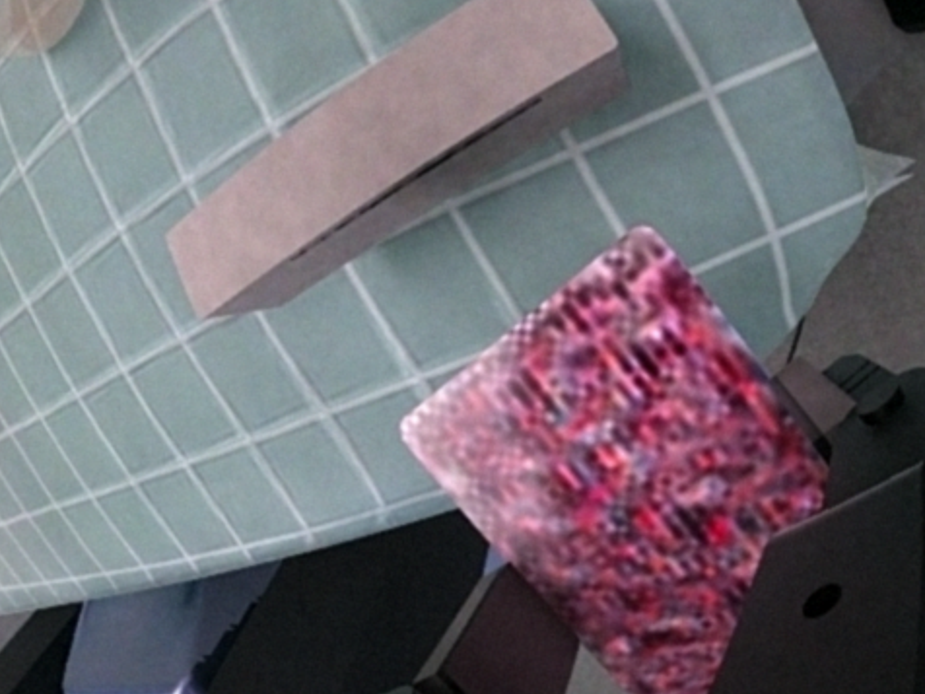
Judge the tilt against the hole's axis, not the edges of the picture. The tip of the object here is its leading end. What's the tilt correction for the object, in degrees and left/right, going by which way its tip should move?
12° right
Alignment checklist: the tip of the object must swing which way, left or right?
right
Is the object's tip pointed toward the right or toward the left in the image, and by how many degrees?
Toward the left, 12°
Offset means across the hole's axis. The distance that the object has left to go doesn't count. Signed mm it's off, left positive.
-4 mm
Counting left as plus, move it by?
4 mm
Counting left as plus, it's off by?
-4 mm
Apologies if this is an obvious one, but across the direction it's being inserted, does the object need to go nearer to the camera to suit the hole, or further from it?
further
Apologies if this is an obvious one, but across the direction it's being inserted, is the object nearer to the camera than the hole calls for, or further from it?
nearer
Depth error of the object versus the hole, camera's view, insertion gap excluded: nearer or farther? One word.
nearer
